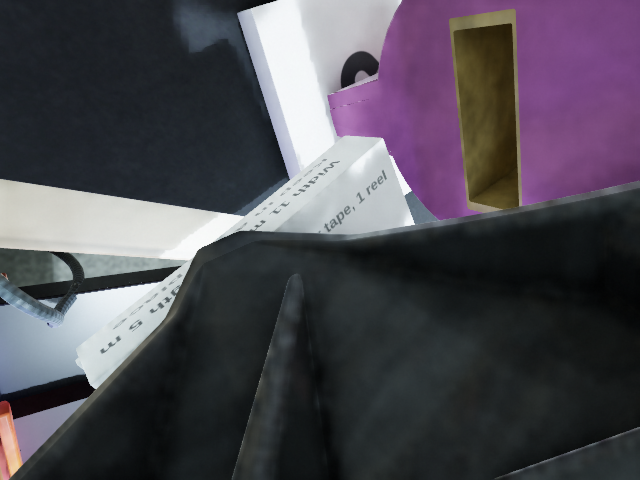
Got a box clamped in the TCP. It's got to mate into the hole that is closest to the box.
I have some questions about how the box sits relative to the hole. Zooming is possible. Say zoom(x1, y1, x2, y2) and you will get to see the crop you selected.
zoom(240, 0, 610, 370)
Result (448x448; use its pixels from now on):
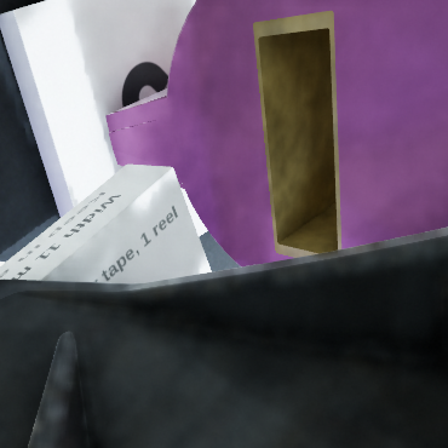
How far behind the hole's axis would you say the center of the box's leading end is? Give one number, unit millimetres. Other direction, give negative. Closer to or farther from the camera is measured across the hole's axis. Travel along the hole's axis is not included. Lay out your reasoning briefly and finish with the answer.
Leading end at (182, 247), hole at (300, 153)
Gap along the axis ≈ 20.2 mm
Pushed straight in, it lands at (234, 214)
Its miss has a component of 86.8 px away from the viewer
Scale that way ≈ 3.14 px/mm
Offset = 86.8 / 3.14 = 27.6 mm
Answer: 27.6
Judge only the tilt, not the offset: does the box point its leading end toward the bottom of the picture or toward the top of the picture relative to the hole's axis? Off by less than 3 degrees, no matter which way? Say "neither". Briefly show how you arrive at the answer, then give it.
Leading end at (182, 247)
10 mm back along its center line: (157, 271)
If it were straight, that would be at (154, 265)
The difference has a component of 6.9 px toward the bottom of the picture
At about 4.06 px/mm, that's 6.9 / 4.06 = 1.7 mm
Its tail end leans asin(1.7 / 10) = 10° that way, so its leading end points toward the top of the picture
Answer: Up
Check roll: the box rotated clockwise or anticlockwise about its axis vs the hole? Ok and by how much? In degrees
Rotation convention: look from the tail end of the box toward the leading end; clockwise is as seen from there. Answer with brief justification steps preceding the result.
Across its leading end, its midline runs from (150, 163) to (208, 316)
Matched to the hole, that would run from (152, 163) to (207, 315)
So it's rolled about 1° anticlockwise
Answer: Anticlockwise, 1 degree
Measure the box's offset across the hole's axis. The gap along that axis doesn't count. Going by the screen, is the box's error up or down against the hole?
The error is down on the screen.
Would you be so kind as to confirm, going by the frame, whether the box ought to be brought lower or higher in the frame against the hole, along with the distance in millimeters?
Higher, 4.1 mm
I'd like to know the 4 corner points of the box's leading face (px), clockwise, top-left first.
(128, 162), (176, 164), (231, 323), (188, 309)
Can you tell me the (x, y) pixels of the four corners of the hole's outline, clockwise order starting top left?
(257, 37), (330, 26), (338, 258), (277, 244)
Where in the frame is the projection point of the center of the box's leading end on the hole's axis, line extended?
(240, 189)
